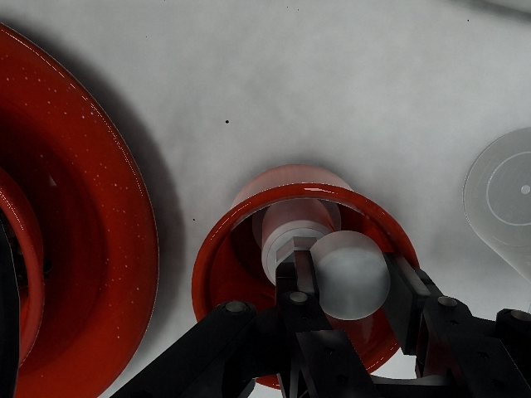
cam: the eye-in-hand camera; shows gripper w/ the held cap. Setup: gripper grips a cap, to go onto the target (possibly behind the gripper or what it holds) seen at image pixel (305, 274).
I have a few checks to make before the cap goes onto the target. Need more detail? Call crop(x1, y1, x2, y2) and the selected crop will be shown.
crop(240, 150, 460, 370)
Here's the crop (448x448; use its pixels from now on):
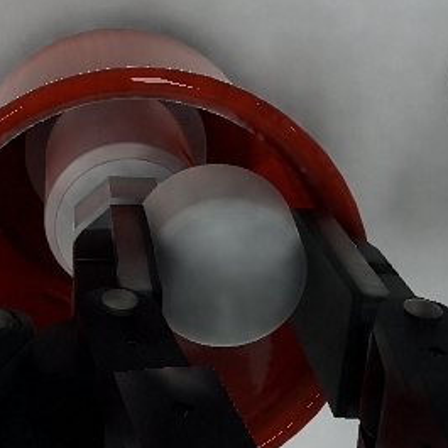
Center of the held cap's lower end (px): (212, 240)
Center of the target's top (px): (134, 254)
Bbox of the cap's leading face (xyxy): [130, 164, 294, 313]
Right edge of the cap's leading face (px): (293, 220)
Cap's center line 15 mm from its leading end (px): (226, 277)
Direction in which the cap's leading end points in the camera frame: [0.02, -0.28, 0.96]
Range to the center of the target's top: 17.8 cm
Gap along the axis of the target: 6.7 mm
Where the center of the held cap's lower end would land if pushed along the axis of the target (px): (207, 226)
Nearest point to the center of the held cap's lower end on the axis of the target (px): (136, 269)
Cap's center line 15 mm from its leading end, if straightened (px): (226, 276)
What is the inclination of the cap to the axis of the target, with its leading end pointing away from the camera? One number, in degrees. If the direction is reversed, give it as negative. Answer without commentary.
-1
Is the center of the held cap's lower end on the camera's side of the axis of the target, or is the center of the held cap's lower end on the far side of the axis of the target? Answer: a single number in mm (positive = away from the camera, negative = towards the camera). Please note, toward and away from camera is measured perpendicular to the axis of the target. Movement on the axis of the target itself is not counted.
-1.9
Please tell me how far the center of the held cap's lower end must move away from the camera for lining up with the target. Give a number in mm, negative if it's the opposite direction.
+1.9
